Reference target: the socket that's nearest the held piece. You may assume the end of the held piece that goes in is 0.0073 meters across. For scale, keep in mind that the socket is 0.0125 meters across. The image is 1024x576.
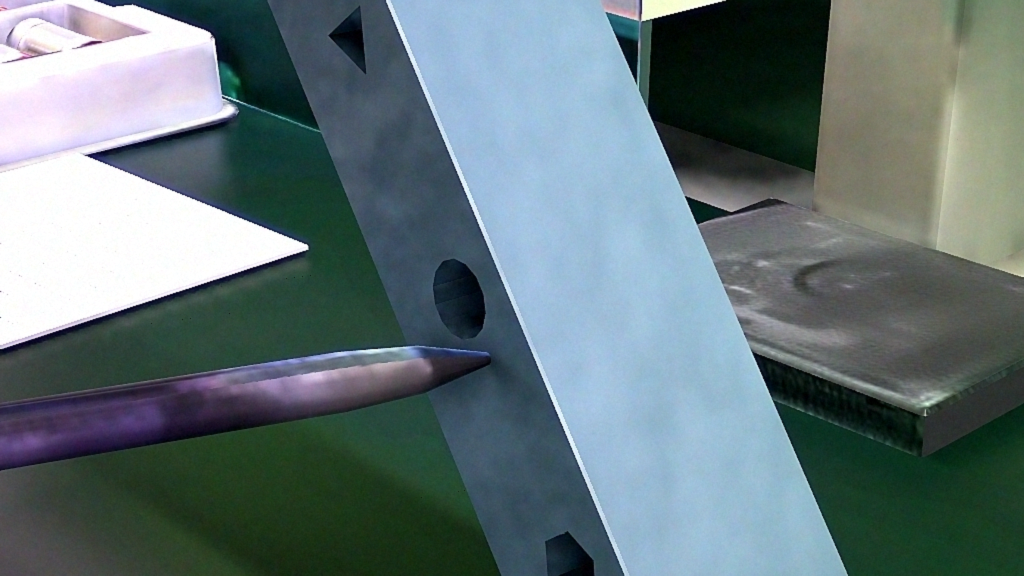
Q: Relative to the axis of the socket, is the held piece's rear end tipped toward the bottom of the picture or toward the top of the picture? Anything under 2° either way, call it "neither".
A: up
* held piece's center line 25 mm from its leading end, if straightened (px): (348, 403)
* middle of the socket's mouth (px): (458, 299)
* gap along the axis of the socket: 0.0005 m

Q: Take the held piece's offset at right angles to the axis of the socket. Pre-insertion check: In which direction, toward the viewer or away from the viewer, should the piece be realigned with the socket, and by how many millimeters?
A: Away from the viewer, 3.1 mm

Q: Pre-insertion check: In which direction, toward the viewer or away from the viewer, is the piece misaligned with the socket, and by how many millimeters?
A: Toward the viewer, 3.1 mm

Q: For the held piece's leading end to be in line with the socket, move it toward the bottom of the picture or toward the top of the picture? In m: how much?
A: 0.0096 m up
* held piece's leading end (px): (487, 358)
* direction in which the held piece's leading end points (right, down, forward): [0.82, -0.11, 0.56]
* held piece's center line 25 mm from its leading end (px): (339, 382)
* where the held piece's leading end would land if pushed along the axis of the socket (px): (489, 358)

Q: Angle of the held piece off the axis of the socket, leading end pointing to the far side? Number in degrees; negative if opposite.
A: -2
